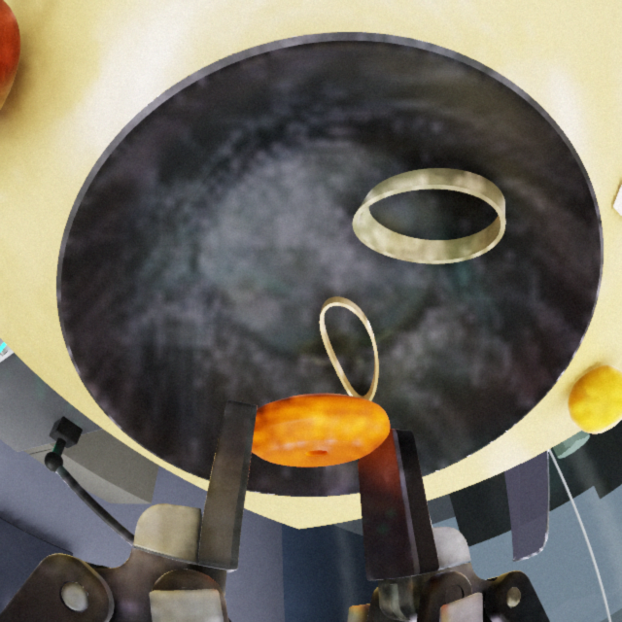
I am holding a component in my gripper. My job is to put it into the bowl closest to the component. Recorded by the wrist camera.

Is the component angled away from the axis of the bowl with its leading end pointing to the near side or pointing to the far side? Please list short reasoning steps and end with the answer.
Leading end at (315, 414)
10 mm back along its center line: (317, 449)
If it were straight, that would be at (317, 446)
The difference has a component of 3.2 px to the far side
At about 1.74 px/mm, that's 3.2 / 1.74 = 1.8 mm
Its tail end leans asin(1.8 / 10) = 10° that way, so its leading end points to the near side
So: near side
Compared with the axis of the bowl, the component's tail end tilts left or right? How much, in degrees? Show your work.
Leading end at (315, 414)
10 mm back along its center line: (317, 449)
If it were straight, that would be at (317, 446)
The difference has a component of 1.2 px left
At about 3.88 px/mm, that's 1.2 / 3.88 = 0.3 mm
Its tail end leans asin(0.3 / 10) = 2° that way, so its leading end points right
So: 2° left
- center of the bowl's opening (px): (358, 398)
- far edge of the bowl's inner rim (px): (360, 490)
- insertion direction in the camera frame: [-0.05, -0.61, 0.79]
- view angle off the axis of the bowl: 55°
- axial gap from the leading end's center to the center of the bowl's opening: 4.1 mm
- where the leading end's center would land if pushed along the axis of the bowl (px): (314, 402)
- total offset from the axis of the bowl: 12.5 mm
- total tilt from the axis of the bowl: 11°
